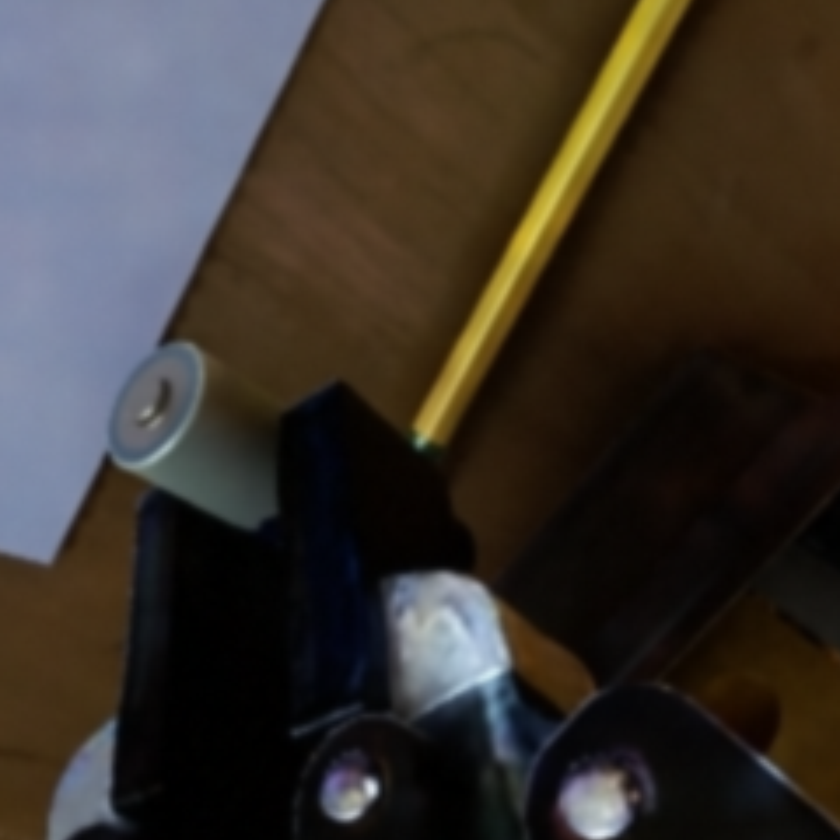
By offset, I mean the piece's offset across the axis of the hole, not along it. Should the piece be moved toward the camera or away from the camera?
toward the camera

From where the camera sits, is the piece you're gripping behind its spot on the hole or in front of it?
Behind

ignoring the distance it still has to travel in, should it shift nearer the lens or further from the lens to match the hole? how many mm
nearer the lens, 6.4 mm

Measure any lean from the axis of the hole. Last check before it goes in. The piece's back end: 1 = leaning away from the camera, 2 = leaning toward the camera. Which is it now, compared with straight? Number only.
2

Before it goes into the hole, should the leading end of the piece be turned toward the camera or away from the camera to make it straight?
toward
